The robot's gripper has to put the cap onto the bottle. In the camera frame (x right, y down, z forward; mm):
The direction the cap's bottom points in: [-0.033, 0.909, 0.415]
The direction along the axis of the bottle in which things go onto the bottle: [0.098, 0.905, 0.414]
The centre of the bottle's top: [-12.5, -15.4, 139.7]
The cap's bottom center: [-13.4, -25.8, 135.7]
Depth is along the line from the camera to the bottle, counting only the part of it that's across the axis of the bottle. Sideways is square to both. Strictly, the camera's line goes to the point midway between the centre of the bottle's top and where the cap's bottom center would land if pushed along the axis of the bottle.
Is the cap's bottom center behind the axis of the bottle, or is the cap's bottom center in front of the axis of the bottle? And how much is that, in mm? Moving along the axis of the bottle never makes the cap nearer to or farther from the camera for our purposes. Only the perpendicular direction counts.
1 mm behind
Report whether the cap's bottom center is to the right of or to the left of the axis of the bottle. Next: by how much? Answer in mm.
0 mm
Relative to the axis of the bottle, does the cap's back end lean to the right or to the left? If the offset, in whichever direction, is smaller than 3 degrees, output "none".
right
